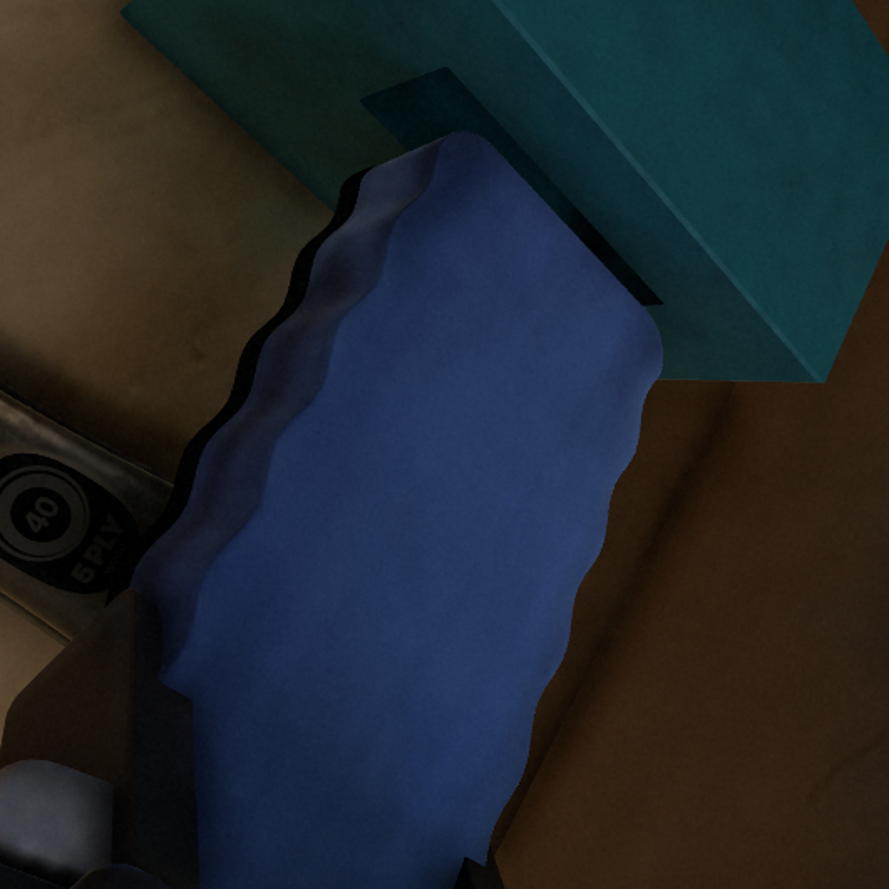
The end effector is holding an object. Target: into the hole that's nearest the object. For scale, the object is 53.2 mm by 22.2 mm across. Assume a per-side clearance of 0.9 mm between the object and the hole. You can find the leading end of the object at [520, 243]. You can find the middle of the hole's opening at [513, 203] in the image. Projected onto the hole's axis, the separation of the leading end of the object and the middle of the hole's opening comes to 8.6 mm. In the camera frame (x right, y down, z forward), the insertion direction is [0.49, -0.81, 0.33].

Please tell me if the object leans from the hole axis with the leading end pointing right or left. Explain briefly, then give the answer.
Leading end at [520, 243]
50 mm back along its center line: [390, 527]
If it were straight, that would be at [355, 522]
The difference has a component of 31.6 px right
At about 7.41 px/mm, that's 31.6 / 7.41 = 4.3 mm
Its tail end leans asin(4.3 / 50) = 5° that way, so its leading end points left
=> left

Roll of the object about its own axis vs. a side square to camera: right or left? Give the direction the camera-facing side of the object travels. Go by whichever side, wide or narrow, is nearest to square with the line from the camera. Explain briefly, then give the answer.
Across its leading end, its midline runs from [423, 143] to [606, 330]
Square to the camera, that would run from [388, 183] to [655, 303]
So it's rolled about 34° right
=> right

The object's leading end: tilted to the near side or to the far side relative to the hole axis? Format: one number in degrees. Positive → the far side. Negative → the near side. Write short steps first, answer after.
If it were straight, the object would be seen about 62° from end-on
It's seen about 55° from end-on
Its tail end leans 62 - 55 = 7° to the near side, so its leading end points to the far side
=> 7

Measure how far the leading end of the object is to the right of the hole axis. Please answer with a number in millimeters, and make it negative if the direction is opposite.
4.2

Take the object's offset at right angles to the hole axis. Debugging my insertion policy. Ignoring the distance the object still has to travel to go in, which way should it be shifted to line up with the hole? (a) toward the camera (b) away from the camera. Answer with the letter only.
b

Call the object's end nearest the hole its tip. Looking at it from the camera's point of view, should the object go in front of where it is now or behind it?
behind
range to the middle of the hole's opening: 17.1 cm
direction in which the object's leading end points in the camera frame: [0.39, -0.80, 0.46]
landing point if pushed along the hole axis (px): [545, 201]
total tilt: 9°
